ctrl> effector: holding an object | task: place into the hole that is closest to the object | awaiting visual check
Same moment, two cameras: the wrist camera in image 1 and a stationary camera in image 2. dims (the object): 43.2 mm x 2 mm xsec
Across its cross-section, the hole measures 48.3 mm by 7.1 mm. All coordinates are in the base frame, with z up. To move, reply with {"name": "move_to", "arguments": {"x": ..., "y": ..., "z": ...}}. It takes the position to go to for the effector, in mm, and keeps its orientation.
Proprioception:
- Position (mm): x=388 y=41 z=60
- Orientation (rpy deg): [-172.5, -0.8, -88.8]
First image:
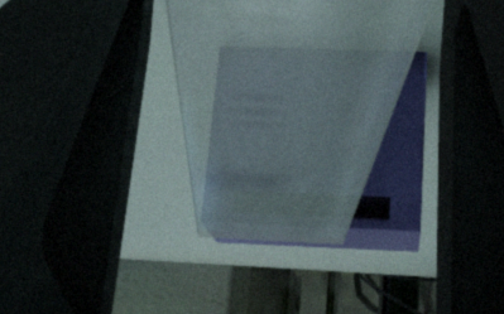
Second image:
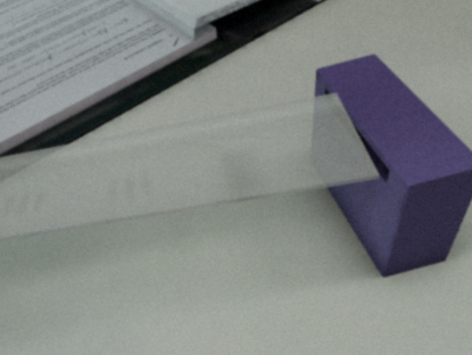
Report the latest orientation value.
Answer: [-172.5, -0.8, -88.8]
